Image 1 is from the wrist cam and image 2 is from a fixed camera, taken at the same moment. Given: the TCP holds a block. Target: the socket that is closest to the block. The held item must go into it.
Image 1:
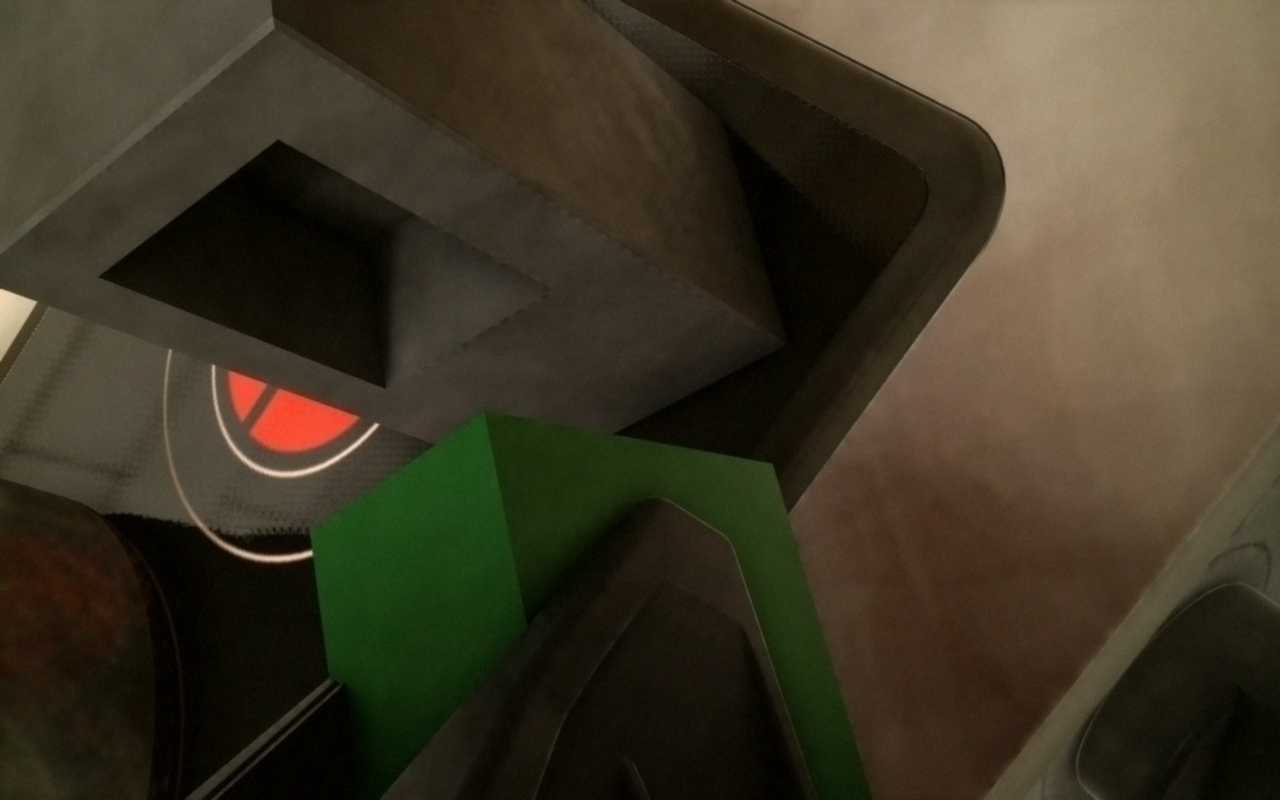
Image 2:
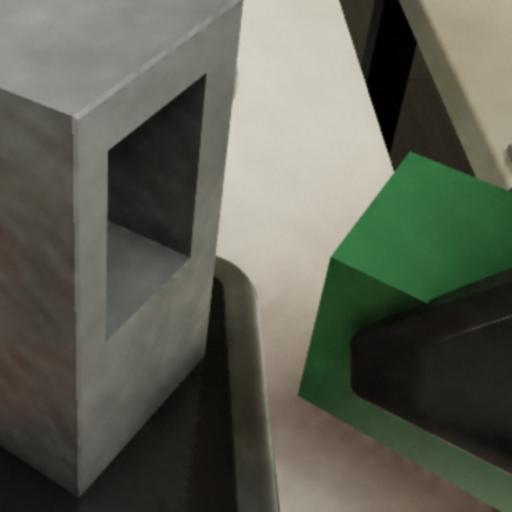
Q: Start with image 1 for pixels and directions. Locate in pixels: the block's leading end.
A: x=552, y=496
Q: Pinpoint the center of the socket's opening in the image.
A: x=340, y=283
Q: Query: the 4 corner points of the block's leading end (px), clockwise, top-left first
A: x=309, y=532, x=484, y=410, x=772, y=463, x=601, y=557
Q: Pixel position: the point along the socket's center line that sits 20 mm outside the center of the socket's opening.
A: x=357, y=446
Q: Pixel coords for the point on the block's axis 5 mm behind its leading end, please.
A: x=563, y=543
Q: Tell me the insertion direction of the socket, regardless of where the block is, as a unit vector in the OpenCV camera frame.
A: [-0.19, -0.87, 0.46]
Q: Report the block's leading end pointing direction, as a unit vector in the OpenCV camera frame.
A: [-0.23, -0.89, 0.40]
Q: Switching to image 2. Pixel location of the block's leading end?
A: x=350, y=279
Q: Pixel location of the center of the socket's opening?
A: x=154, y=211
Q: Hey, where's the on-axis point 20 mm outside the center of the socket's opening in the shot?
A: x=263, y=258
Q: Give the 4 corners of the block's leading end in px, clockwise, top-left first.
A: x=409, y=151, x=366, y=297, x=297, y=395, x=330, y=256
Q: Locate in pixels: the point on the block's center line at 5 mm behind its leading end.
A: x=379, y=293
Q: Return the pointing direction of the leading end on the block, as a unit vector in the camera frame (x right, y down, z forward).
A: [-0.77, -0.42, 0.48]
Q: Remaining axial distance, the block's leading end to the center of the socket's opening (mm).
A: 29.4 mm
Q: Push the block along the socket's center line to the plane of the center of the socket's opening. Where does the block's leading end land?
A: x=197, y=215
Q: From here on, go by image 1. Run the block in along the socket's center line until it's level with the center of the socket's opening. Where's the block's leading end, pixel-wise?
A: x=509, y=254
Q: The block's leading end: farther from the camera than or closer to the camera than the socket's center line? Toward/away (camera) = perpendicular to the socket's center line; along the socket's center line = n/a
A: Closer
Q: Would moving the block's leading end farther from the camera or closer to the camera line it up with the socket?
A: Farther
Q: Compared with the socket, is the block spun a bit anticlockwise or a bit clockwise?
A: anticlockwise
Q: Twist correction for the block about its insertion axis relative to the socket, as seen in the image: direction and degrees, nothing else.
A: clockwise 9°
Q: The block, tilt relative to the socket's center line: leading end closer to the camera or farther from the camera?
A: Closer
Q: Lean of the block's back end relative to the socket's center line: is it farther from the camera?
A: Yes
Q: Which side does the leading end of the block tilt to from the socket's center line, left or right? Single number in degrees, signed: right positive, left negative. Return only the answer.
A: -2
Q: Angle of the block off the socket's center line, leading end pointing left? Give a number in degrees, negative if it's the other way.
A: 2
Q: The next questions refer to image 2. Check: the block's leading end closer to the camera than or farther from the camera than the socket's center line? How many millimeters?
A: 18.4 mm farther
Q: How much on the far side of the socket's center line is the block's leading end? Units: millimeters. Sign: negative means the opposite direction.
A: 18.4
